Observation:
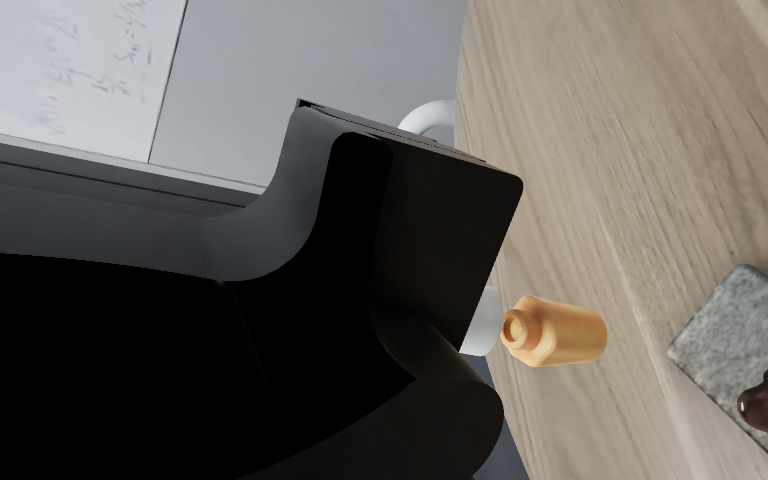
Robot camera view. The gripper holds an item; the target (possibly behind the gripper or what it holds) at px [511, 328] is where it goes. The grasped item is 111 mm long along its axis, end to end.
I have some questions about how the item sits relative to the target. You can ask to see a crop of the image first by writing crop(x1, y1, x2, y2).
crop(410, 230, 570, 390)
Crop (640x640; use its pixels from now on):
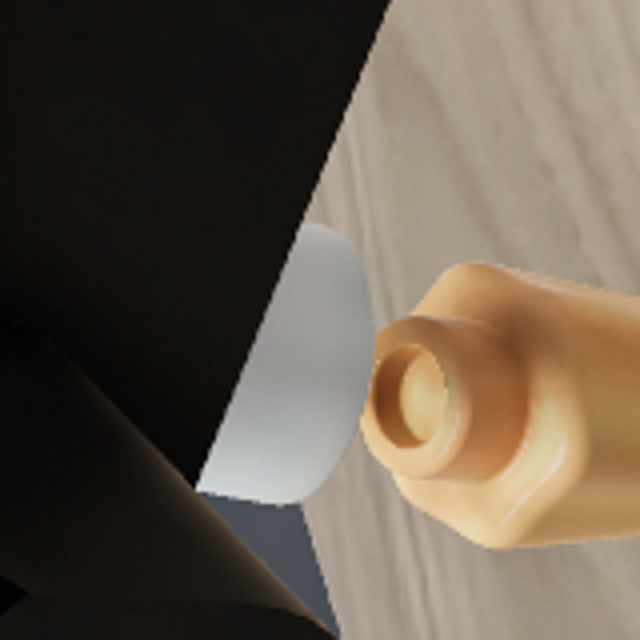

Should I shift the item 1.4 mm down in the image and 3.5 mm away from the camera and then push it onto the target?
No. Swing the item's tail end 6° down in the image and 10° towards the camera, pivoting on its leading end. Then make that move, and slide it straight on.

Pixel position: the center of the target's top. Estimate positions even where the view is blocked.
(407, 395)

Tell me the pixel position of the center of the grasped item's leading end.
(298, 364)

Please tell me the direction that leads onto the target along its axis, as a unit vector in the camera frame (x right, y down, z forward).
[0.87, 0.15, 0.47]

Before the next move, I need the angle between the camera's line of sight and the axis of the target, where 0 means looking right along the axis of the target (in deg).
47°

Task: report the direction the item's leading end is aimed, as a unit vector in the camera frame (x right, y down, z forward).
[0.93, 0.23, 0.30]

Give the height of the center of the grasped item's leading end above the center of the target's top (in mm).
12.5 mm

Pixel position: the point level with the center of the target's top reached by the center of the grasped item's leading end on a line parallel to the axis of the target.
(446, 377)
